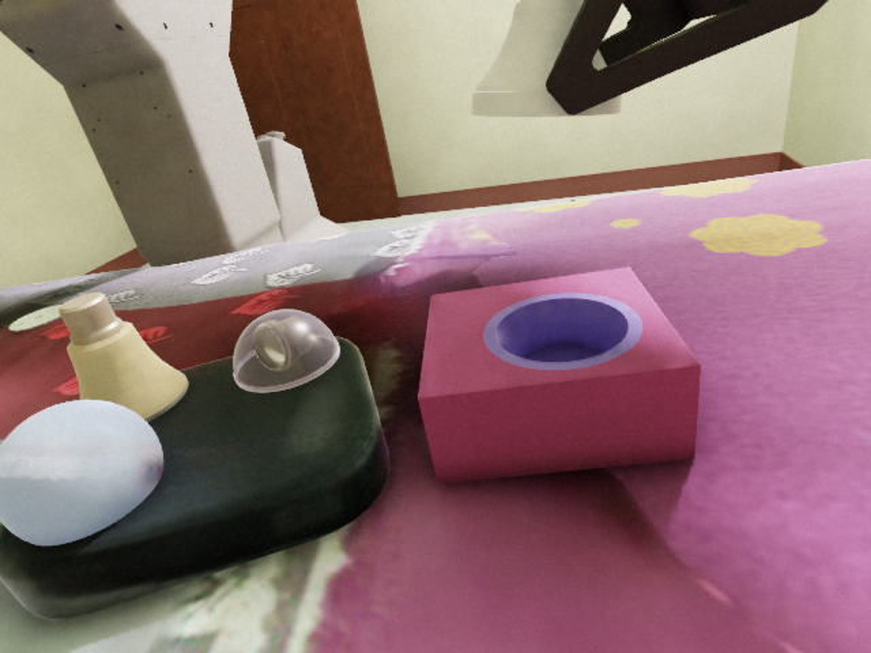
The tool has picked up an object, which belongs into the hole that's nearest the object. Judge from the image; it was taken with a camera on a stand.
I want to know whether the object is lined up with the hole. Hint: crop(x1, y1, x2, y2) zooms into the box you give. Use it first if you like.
crop(310, 0, 850, 540)
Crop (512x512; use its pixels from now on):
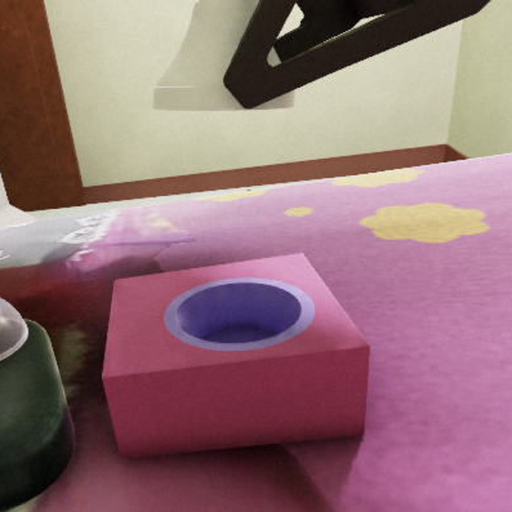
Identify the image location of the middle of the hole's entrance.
(236, 310)
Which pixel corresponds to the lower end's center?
(221, 107)
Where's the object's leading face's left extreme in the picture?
(152, 108)
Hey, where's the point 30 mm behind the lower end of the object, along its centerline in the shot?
(226, 27)
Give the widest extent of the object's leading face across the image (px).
142 px
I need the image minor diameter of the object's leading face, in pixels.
6 px
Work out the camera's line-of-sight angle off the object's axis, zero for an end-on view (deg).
88°
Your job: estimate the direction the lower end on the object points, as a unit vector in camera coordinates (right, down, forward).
[0.02, 0.91, 0.41]
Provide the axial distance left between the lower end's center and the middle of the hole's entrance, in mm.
93 mm
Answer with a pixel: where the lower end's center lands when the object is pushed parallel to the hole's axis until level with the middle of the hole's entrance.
(236, 299)
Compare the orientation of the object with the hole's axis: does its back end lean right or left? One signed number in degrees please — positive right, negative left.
8
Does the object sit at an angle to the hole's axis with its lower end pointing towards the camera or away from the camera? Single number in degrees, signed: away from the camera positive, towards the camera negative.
-5
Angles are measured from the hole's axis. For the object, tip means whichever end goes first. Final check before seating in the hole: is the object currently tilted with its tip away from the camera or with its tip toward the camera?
It is tilted with its tip 5° toward the camera.
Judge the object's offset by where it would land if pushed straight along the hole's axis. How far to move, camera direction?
12 mm toward the camera.
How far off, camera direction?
12 mm too far from the camera.
